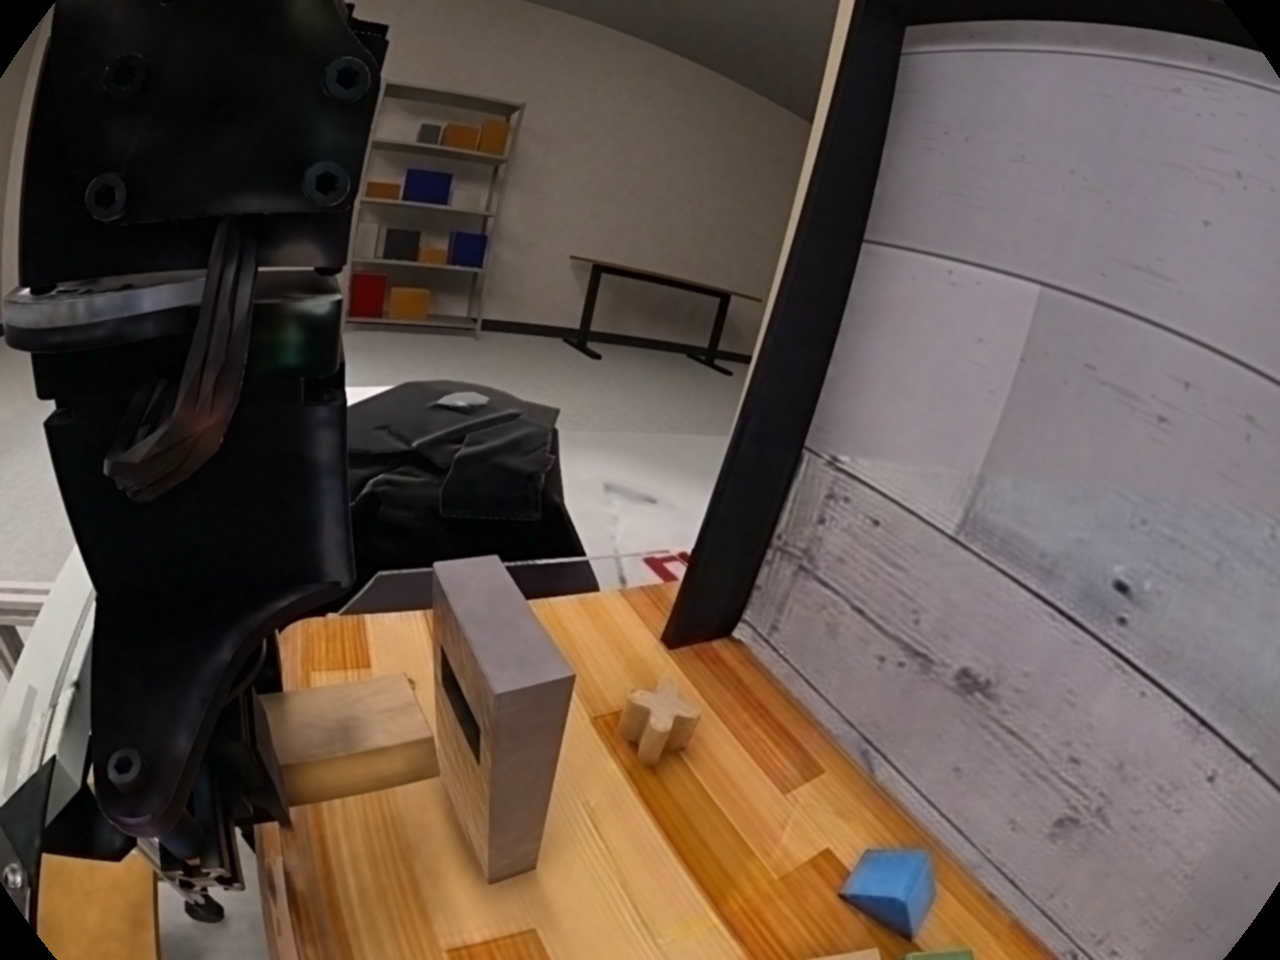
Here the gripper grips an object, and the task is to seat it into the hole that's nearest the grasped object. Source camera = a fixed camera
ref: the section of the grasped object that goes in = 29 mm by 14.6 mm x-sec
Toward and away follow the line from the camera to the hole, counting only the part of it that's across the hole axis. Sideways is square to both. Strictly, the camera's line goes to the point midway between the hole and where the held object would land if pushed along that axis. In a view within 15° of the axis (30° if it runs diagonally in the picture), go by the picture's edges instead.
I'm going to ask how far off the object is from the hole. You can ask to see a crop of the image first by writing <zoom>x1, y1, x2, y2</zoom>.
<zoom>190, 560, 520, 890</zoom>
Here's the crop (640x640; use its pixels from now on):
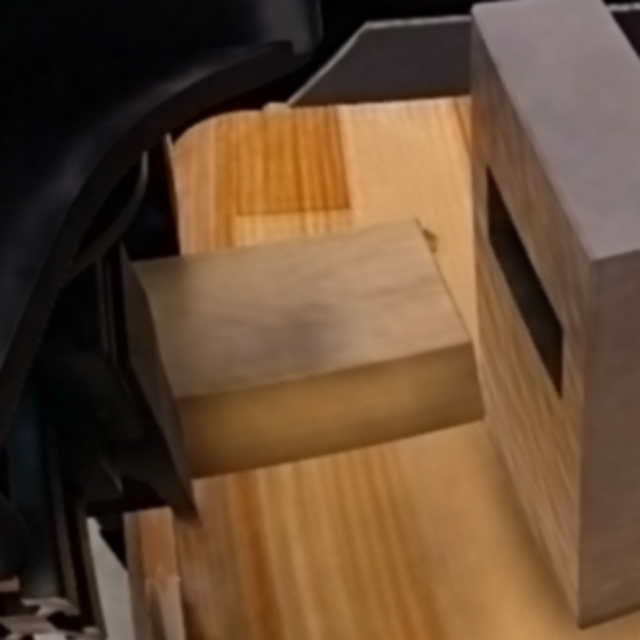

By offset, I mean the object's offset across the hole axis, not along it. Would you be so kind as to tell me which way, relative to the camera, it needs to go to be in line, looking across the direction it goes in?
Toward the camera

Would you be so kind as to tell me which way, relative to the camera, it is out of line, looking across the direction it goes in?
Away from the camera

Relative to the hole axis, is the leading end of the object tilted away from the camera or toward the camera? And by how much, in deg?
0.2 degrees away

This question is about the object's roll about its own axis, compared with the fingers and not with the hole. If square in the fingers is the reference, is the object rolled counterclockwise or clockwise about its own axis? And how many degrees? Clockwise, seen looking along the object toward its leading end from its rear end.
17.2 degrees counterclockwise

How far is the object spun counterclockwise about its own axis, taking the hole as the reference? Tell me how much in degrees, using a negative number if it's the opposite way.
13.7

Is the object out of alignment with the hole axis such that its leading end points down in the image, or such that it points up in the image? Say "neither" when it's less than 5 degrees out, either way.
neither

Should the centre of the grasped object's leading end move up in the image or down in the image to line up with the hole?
Up

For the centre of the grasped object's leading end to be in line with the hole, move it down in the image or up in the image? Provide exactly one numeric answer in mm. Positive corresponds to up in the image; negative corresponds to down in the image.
2.4

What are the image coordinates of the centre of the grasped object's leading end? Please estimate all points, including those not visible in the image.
[450, 313]

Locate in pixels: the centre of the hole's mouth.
[521, 279]

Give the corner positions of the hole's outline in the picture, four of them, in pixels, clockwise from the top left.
[486, 161], [563, 329], [561, 402], [488, 239]

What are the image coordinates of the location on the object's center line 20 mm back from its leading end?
[307, 339]

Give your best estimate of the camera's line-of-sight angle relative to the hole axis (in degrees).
77.9

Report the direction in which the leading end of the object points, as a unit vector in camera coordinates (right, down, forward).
[0.81, -0.05, 0.59]

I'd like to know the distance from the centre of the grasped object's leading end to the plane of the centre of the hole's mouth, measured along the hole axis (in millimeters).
10.1

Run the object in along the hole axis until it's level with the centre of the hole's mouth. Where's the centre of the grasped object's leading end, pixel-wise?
[520, 298]

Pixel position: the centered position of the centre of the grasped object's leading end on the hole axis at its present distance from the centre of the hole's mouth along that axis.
[449, 294]
